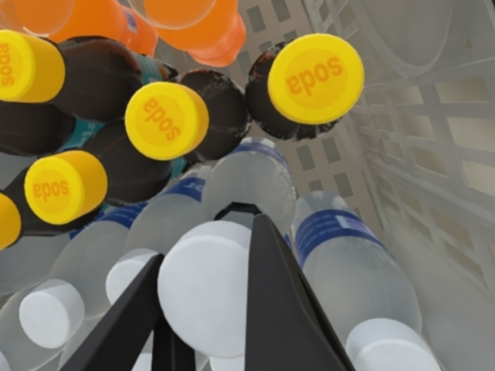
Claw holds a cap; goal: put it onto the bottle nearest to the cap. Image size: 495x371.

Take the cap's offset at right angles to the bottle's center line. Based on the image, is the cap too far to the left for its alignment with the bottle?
Yes
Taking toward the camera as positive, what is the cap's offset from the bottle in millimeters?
7.0 mm
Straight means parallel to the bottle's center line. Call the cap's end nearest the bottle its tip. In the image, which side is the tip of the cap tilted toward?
Right
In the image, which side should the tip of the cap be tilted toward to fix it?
Left
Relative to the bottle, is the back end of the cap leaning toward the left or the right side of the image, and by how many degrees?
Toward the left side, 7 degrees
